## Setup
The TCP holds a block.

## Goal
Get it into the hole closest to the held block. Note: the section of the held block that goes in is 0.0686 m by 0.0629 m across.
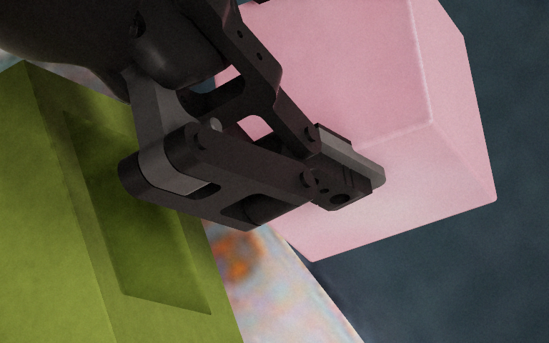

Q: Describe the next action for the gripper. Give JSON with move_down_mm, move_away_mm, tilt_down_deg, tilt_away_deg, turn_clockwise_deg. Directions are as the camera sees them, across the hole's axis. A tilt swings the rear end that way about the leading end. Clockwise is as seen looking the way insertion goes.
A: {"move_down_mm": 3.2, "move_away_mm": 6.8, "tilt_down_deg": -7, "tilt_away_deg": -1, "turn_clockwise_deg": -12}
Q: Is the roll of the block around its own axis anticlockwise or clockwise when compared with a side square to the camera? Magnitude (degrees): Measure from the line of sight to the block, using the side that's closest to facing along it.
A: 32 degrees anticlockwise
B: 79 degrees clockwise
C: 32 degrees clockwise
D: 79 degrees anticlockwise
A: C
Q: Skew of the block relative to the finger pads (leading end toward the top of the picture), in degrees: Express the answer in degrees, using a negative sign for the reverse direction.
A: 0
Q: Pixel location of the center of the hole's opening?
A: (138, 215)
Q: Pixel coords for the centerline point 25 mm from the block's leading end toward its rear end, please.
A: (324, 117)
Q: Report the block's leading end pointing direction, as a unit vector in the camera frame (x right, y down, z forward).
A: [-0.90, 0.32, 0.31]
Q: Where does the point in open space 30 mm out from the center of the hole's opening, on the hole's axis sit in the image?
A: (209, 178)
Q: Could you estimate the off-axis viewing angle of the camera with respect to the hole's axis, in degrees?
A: 67
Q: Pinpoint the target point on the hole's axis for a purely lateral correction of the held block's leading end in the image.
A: (268, 147)
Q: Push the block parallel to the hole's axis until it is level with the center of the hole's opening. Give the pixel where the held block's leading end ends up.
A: (127, 211)
